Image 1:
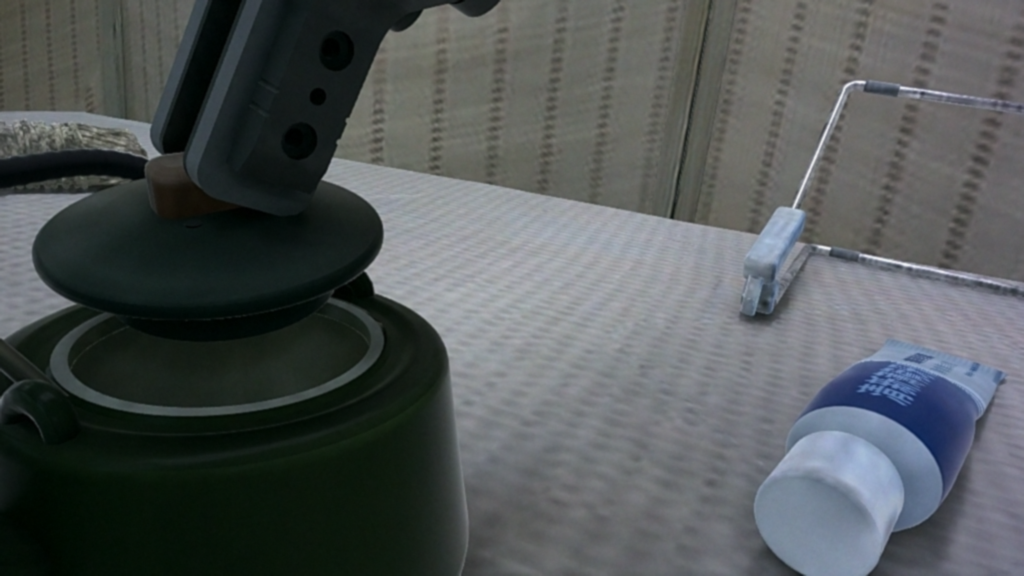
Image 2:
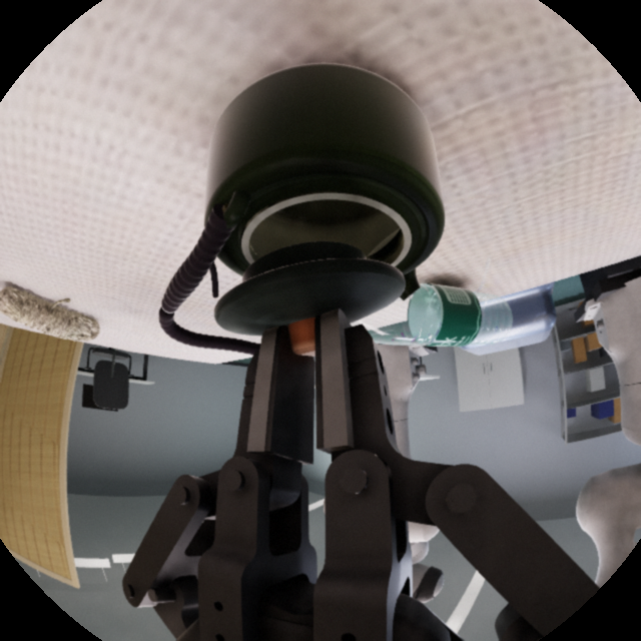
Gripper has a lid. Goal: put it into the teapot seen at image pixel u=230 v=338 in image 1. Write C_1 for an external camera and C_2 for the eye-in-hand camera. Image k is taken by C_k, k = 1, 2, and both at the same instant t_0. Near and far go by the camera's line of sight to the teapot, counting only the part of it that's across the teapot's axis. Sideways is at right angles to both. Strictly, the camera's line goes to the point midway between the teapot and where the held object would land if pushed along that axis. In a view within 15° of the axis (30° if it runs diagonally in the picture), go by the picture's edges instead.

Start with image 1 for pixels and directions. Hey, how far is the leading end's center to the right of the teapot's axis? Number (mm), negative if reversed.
0.2
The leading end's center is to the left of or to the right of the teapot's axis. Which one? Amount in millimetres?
Right, 0.2 mm
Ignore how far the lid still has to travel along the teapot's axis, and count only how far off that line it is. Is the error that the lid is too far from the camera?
Yes
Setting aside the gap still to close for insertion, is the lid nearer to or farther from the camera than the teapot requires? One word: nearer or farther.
farther
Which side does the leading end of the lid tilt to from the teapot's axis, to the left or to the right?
Right
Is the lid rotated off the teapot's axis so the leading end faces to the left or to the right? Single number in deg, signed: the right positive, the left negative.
3
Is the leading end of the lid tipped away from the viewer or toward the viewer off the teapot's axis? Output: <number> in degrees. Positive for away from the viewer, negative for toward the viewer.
9
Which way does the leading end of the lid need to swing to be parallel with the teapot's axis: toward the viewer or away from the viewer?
Toward
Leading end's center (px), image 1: (228, 284)
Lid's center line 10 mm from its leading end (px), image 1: (223, 239)
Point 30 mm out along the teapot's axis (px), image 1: (222, 186)
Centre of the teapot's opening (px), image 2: (326, 252)
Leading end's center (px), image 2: (305, 274)
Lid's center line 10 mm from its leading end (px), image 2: (310, 301)
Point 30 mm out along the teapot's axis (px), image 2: (330, 336)
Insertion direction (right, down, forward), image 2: [-0.03, -0.96, 0.29]
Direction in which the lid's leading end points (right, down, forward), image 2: [-0.19, -0.95, 0.23]
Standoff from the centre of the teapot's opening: 8.4 mm
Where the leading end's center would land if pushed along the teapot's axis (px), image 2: (305, 252)
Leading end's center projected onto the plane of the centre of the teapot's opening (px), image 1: (230, 323)
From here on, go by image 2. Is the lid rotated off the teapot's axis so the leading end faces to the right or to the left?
Left
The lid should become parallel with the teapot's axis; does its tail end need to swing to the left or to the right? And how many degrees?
Left, 9°
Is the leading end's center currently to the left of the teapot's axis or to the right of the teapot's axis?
Left
